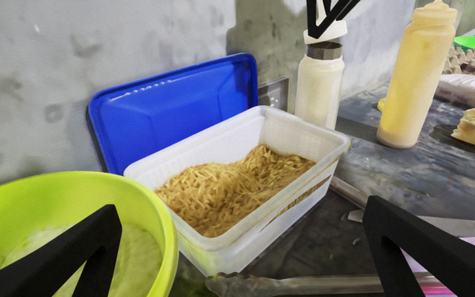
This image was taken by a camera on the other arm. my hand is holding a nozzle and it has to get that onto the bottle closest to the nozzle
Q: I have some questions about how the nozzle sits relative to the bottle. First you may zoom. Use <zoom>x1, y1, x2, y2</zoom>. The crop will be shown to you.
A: <zoom>270, 0, 370, 100</zoom>
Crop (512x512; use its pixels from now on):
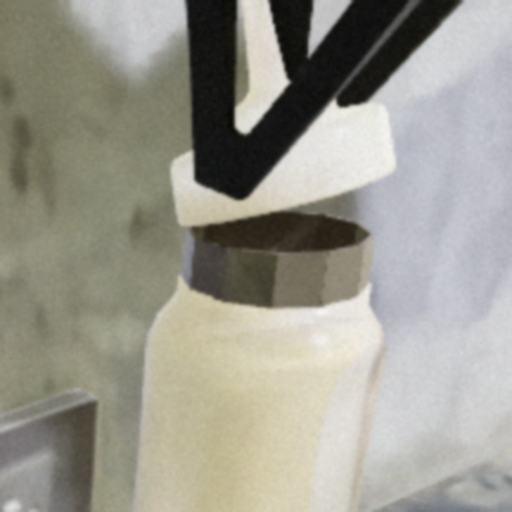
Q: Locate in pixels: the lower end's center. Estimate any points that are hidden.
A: [285, 198]
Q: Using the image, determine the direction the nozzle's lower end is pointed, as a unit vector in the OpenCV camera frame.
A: [0.27, 0.89, 0.36]
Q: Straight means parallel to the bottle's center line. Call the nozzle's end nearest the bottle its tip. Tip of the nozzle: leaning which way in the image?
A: Right
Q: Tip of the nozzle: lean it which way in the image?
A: Left
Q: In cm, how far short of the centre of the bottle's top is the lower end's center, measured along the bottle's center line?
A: 0.83 cm
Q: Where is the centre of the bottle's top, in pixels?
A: [279, 230]
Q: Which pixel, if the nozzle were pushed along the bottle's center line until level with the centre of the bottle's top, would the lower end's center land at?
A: [281, 230]
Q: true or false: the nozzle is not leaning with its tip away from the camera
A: true
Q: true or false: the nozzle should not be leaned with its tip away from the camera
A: false
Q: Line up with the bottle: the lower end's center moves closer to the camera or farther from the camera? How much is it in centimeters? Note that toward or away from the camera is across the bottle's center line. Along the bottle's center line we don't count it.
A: Hard to tell from this view: probably between 0.90 cm closer and 0.30 cm farther. I'd look again from closer, or from another side.
